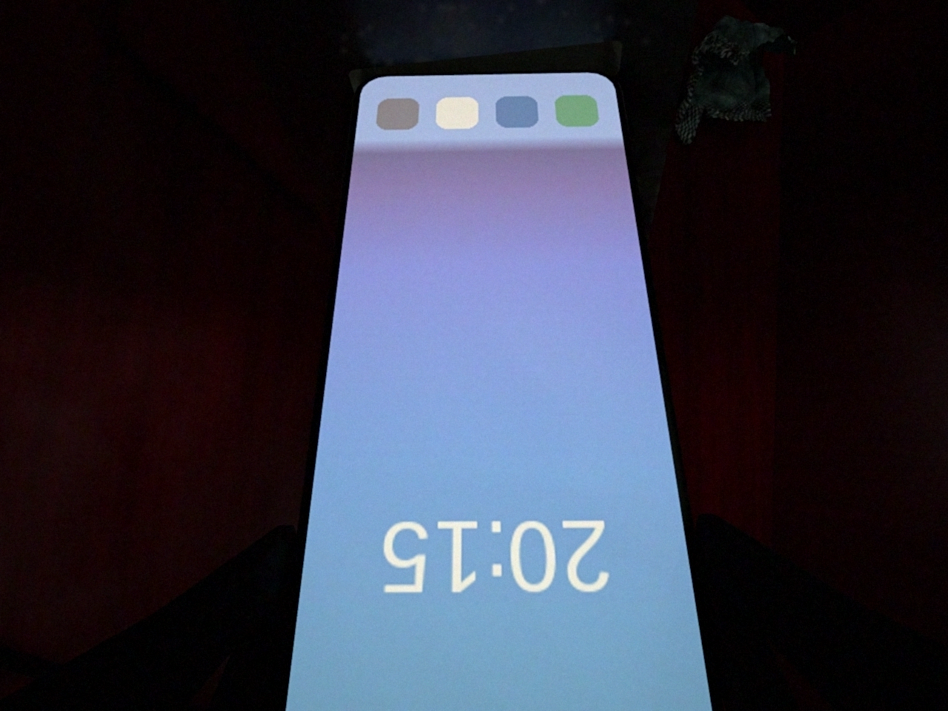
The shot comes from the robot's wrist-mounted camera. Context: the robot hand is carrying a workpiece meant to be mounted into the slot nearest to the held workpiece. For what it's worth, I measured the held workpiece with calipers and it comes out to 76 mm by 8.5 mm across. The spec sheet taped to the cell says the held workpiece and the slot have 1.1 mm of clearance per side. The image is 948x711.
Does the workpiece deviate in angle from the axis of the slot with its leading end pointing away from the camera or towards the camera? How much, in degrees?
towards, 5°

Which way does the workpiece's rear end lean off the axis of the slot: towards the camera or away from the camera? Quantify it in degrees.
away, 5°

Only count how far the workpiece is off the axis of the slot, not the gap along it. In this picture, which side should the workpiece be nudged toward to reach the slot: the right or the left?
It should be nudged toward the left.

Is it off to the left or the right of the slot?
right

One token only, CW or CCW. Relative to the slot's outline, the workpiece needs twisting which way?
CCW

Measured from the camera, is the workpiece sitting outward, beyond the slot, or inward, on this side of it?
Outward

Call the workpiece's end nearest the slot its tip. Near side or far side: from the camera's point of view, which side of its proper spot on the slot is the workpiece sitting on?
Far side

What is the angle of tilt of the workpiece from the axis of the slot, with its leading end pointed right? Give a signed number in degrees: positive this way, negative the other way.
+1
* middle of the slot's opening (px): (483, 73)
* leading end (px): (487, 81)
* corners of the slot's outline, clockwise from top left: (347, 70), (622, 39), (618, 75), (357, 103)
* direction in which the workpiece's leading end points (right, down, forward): [0.00, -0.90, 0.44]

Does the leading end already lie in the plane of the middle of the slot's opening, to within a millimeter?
yes
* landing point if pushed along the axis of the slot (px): (486, 80)
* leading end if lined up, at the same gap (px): (483, 74)
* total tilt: 5°
